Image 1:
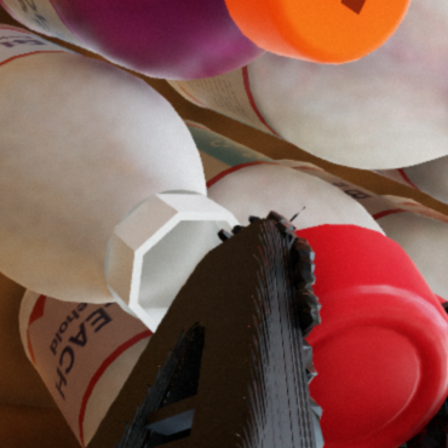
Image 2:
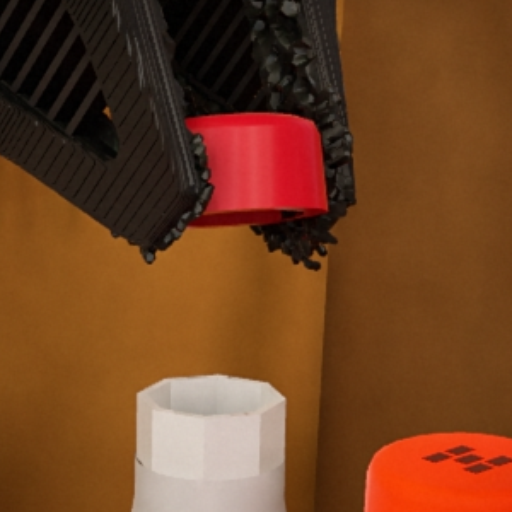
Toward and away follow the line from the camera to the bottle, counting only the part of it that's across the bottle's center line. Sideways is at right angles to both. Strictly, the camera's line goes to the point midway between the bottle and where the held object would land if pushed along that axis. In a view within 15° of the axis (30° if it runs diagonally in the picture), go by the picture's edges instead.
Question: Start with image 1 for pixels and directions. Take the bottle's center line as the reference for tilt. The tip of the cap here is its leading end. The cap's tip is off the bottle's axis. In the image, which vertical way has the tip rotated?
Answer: Up
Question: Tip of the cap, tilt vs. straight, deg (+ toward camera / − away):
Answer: -3.4°
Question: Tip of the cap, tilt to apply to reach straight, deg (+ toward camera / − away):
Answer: 3.4°
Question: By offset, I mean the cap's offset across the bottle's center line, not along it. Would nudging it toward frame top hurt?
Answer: Yes
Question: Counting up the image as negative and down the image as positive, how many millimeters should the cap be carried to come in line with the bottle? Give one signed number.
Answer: +6.3 mm
